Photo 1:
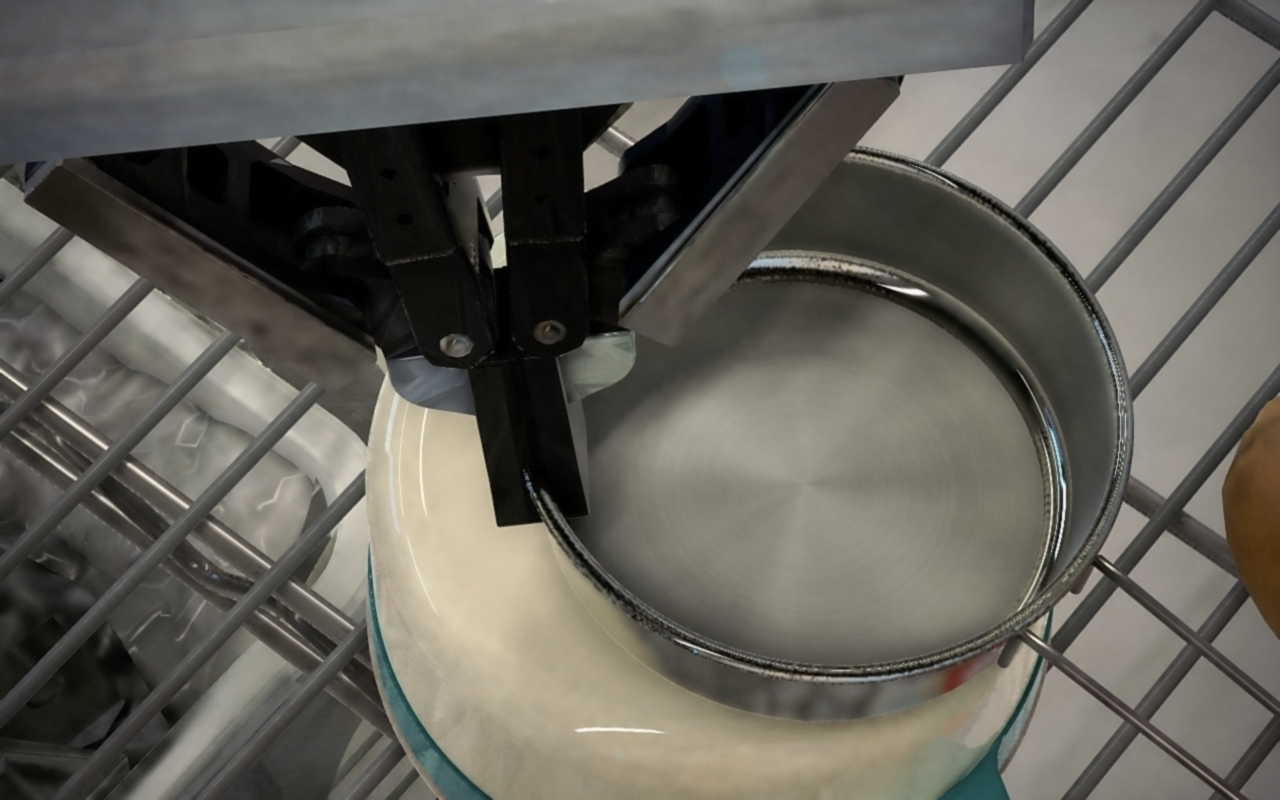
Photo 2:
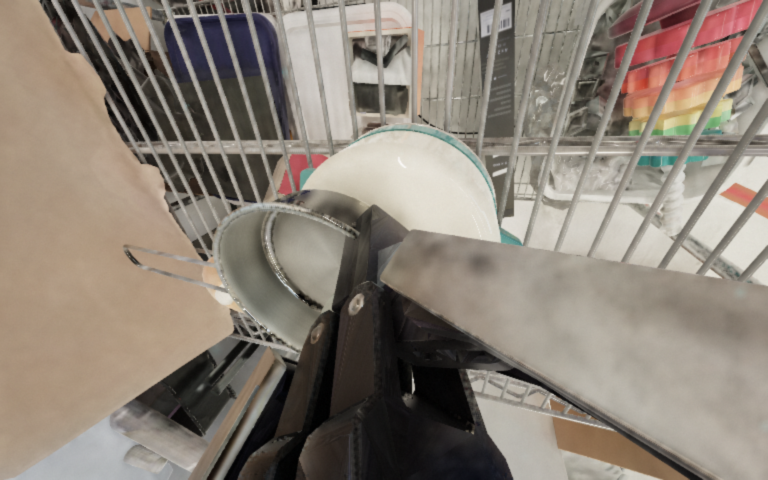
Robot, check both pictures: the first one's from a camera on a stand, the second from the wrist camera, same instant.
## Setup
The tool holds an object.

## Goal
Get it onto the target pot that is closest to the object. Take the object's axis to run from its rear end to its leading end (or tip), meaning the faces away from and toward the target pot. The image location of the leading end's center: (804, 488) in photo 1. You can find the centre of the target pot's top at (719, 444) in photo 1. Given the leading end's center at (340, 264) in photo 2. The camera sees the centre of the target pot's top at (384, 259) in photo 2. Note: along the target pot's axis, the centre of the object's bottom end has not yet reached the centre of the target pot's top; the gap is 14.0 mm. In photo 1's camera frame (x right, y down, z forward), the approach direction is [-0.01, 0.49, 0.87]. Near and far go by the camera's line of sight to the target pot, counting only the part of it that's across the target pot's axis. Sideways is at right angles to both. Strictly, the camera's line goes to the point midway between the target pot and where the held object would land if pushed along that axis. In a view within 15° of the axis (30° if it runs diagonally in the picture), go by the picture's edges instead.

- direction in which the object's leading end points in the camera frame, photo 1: [-0.07, 0.51, 0.86]
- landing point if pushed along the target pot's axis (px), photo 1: (800, 527)
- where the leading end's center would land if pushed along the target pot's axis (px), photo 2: (350, 250)

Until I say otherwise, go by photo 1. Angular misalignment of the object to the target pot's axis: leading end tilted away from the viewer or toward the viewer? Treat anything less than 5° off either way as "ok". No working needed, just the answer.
ok
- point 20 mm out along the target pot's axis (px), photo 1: (723, 385)
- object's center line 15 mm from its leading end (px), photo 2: (326, 284)
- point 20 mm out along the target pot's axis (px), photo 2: (374, 283)
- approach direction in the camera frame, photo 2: [0.27, -0.52, 0.81]

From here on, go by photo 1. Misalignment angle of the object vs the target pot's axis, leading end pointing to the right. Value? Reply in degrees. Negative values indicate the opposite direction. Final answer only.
-2.8

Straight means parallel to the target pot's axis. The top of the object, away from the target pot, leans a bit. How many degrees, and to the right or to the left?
2.8° to the right

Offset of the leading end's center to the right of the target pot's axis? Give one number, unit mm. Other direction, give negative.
15
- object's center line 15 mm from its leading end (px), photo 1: (814, 442)
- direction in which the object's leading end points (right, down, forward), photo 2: [0.30, -0.56, 0.78]

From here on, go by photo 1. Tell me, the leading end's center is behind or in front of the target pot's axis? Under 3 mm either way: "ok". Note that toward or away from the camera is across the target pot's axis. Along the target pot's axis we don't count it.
in front

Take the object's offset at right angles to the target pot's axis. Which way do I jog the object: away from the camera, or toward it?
away
